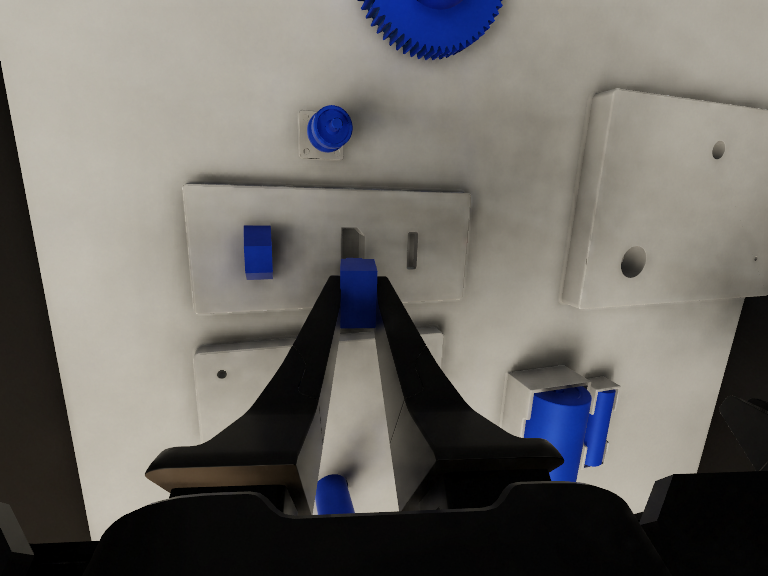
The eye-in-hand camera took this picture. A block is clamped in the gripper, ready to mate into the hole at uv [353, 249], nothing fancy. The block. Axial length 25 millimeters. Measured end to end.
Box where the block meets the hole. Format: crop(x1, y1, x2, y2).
crop(290, 210, 420, 340)
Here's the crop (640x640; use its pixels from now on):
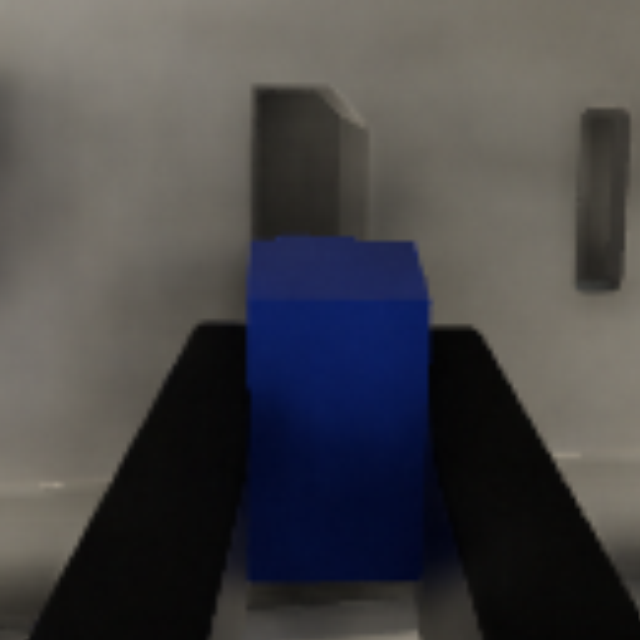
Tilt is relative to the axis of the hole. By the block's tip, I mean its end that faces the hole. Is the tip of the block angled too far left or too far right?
Too far right
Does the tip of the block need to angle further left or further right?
Further left
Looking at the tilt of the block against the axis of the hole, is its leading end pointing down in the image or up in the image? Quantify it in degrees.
4° up
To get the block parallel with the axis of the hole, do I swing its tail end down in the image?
no
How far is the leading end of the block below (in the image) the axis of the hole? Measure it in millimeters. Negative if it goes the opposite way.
10
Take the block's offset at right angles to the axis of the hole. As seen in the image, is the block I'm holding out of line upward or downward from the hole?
downward
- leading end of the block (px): (328,334)
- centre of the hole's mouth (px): (310,196)
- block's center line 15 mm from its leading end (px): (333,395)
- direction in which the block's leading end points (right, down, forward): [-0.09, -0.33, 0.94]
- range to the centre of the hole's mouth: 16.3 cm
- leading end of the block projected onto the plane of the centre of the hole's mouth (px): (302,309)
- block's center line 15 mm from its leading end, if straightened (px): (374,378)
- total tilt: 13°
